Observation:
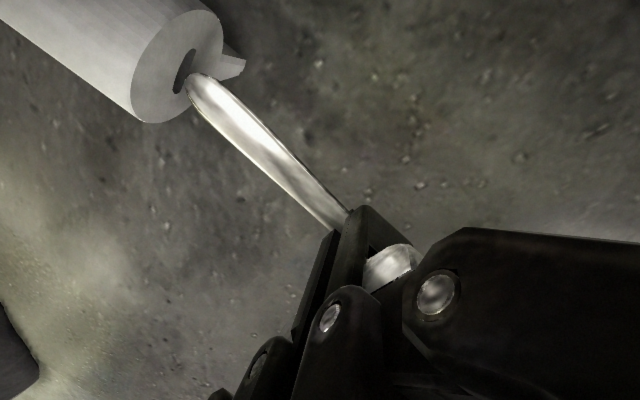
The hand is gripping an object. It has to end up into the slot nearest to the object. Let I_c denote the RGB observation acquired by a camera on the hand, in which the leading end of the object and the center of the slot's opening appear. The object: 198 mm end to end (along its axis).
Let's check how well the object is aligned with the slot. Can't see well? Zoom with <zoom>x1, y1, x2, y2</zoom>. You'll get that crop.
<zoom>110, 0, 320, 210</zoom>
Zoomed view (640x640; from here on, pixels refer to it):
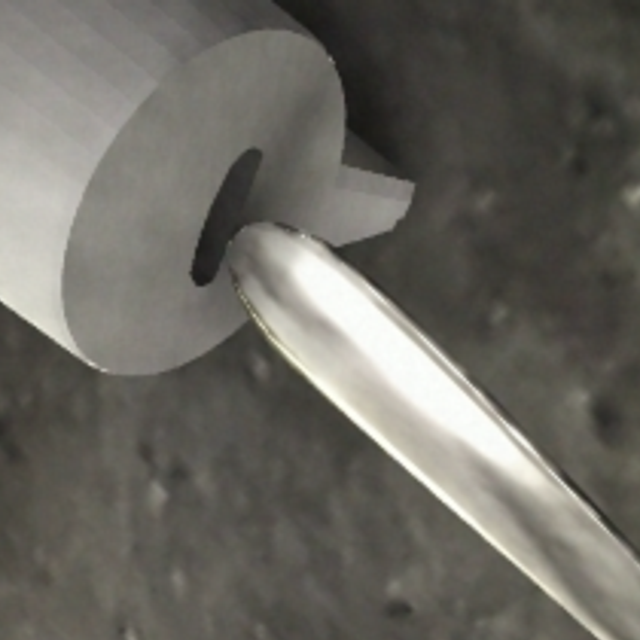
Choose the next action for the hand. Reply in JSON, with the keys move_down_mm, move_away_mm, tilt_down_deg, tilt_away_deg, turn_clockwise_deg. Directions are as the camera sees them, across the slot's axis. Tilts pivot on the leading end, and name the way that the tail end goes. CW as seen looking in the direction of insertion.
{"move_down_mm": -0.5, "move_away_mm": -1.9, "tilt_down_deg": -5, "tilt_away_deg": 2, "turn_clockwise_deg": 0}
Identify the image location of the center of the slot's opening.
(221, 220)
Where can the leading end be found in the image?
(237, 240)
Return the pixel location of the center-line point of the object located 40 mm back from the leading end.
(557, 534)
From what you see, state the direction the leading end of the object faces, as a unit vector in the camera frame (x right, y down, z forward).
[-0.73, -0.67, -0.11]
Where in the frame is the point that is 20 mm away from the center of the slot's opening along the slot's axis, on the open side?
(405, 362)
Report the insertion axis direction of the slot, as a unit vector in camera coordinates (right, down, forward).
[-0.79, -0.60, -0.14]
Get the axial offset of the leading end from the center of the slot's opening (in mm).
1.1 mm
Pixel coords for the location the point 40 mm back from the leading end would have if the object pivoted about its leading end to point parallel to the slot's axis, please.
(581, 505)
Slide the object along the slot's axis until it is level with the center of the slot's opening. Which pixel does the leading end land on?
(227, 232)
